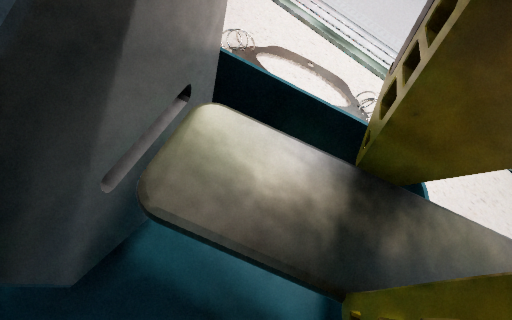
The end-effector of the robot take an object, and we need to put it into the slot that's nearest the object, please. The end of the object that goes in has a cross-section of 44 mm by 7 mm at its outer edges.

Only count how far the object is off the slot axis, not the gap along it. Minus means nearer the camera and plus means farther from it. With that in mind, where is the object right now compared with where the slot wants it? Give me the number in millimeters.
-4.4 mm
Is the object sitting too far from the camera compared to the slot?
No
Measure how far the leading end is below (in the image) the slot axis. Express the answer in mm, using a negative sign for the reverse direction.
+1.3
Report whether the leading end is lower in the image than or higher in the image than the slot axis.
Lower
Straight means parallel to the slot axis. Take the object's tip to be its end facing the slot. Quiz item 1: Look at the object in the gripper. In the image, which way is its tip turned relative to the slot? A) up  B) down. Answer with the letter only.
B
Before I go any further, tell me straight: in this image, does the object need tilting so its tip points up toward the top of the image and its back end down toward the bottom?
Yes
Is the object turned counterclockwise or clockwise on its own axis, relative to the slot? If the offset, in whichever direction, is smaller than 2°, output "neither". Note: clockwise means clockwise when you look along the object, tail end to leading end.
neither
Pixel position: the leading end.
(166, 142)
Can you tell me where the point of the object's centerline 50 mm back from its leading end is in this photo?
(314, 209)
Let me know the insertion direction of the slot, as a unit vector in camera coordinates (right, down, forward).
[-0.89, -0.45, -0.04]
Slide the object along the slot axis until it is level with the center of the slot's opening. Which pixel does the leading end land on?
(147, 132)
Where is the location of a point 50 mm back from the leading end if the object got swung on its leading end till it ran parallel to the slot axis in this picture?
(312, 213)
